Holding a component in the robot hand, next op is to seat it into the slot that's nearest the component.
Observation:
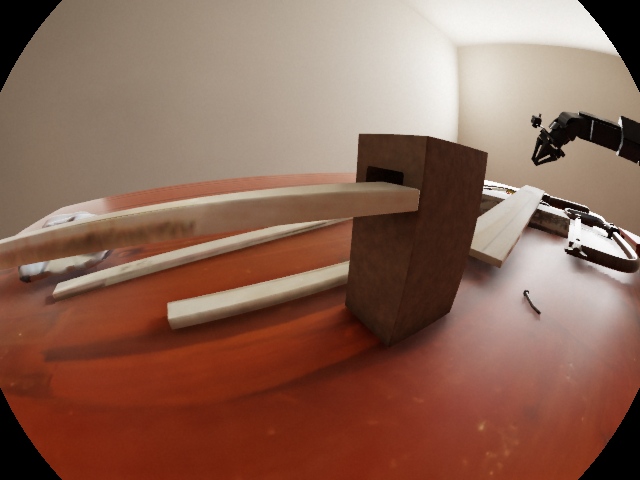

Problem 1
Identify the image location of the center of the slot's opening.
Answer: (382, 181)

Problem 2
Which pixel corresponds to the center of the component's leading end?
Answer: (400, 195)

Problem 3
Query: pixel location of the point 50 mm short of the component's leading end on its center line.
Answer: (226, 207)

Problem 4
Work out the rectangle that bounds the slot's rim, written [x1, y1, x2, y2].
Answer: [365, 165, 403, 196]

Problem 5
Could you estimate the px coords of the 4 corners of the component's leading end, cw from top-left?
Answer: (384, 181), (421, 189), (418, 211), (383, 200)

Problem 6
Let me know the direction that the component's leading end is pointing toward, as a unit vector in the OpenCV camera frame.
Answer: [0.91, -0.13, 0.40]

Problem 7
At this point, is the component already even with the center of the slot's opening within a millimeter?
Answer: yes

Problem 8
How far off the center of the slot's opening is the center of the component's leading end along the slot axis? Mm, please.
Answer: 0 mm

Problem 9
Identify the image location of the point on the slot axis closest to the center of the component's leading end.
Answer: (382, 181)

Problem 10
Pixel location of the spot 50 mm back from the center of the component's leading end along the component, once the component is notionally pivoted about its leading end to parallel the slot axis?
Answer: (227, 211)

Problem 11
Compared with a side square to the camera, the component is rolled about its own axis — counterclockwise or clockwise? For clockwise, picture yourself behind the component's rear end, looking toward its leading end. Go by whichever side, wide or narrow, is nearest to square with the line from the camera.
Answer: clockwise

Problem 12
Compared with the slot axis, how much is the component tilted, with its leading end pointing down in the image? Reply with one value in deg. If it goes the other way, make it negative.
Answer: 0.7

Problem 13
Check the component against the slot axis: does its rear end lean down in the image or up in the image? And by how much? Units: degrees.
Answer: up, 0.7°

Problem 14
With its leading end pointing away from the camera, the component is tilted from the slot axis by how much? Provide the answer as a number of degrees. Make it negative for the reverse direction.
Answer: -3.4

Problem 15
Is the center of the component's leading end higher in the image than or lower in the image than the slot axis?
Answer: lower

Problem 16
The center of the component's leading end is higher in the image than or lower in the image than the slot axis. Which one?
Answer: lower

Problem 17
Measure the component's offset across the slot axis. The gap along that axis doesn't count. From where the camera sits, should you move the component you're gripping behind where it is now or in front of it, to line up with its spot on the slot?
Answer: Behind

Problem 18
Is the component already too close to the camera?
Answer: Yes

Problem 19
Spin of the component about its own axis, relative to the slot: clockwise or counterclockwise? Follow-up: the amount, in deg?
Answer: counterclockwise, 2.1°
